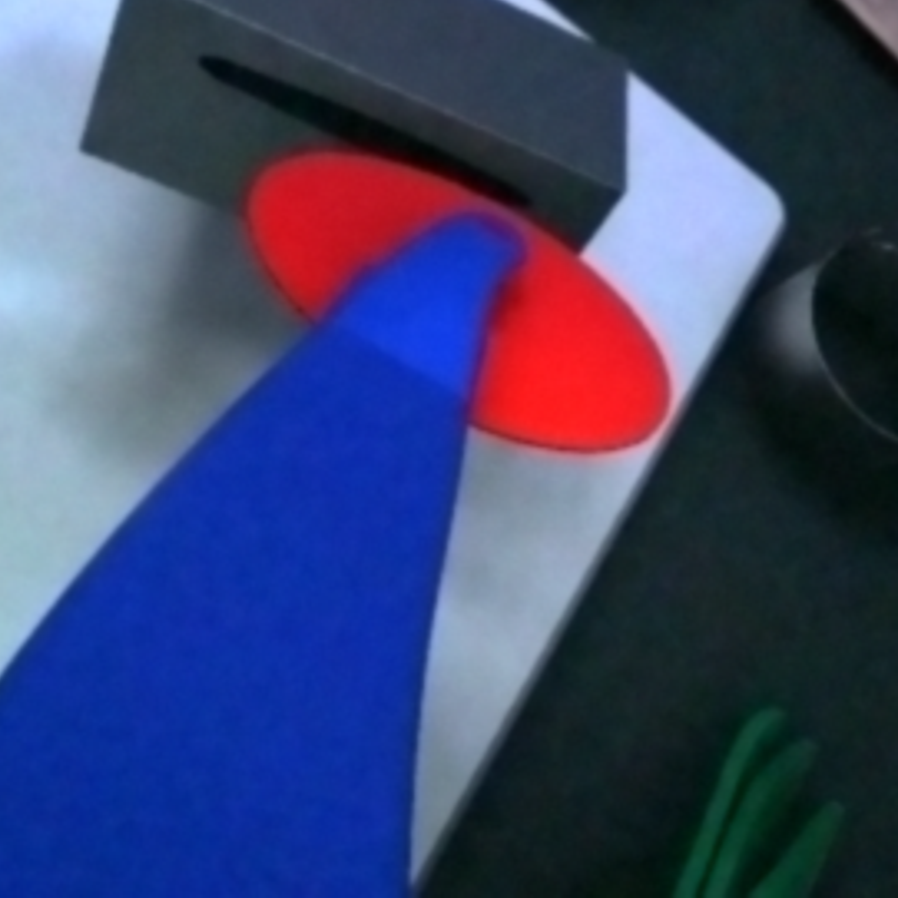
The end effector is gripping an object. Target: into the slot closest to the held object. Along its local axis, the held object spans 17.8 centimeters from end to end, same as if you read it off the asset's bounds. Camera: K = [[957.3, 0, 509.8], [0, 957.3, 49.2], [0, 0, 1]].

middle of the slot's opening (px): (369, 134)
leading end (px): (484, 198)
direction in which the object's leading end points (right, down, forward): [0.05, -0.21, 0.98]
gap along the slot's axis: 11 mm
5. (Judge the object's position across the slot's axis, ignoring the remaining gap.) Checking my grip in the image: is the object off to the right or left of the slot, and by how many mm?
Right, 22 mm
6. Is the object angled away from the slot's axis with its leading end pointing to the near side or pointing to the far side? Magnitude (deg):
19° to the far side
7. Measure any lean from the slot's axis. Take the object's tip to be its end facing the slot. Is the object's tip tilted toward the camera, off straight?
No.
